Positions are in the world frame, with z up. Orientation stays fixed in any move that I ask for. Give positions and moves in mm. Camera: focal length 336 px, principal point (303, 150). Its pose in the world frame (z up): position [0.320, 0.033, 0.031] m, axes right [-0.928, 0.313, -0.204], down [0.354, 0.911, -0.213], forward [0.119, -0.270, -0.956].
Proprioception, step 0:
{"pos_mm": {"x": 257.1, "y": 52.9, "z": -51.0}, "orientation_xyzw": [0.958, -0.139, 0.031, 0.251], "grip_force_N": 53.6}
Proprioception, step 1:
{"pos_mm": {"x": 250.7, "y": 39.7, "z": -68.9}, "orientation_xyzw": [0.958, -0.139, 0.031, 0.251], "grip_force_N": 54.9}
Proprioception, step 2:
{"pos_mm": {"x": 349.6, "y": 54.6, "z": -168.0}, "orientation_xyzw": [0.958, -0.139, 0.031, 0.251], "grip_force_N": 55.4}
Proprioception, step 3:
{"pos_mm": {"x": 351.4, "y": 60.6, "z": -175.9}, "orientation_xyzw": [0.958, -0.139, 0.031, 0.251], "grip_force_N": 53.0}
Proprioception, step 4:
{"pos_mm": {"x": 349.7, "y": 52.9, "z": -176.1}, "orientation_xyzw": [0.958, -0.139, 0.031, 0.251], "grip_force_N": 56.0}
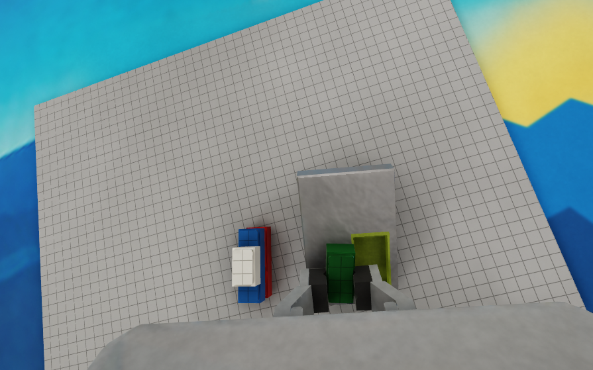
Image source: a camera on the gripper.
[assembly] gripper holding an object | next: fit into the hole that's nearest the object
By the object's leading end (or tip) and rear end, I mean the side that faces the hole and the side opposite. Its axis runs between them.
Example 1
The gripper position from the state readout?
{"x": 349.7, "y": 52.9, "z": -176.1}
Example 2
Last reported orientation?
[0.958, -0.139, 0.031, 0.251]
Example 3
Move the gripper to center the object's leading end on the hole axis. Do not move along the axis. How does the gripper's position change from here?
{"x": -18.6, "y": 4.1, "z": -2.1}
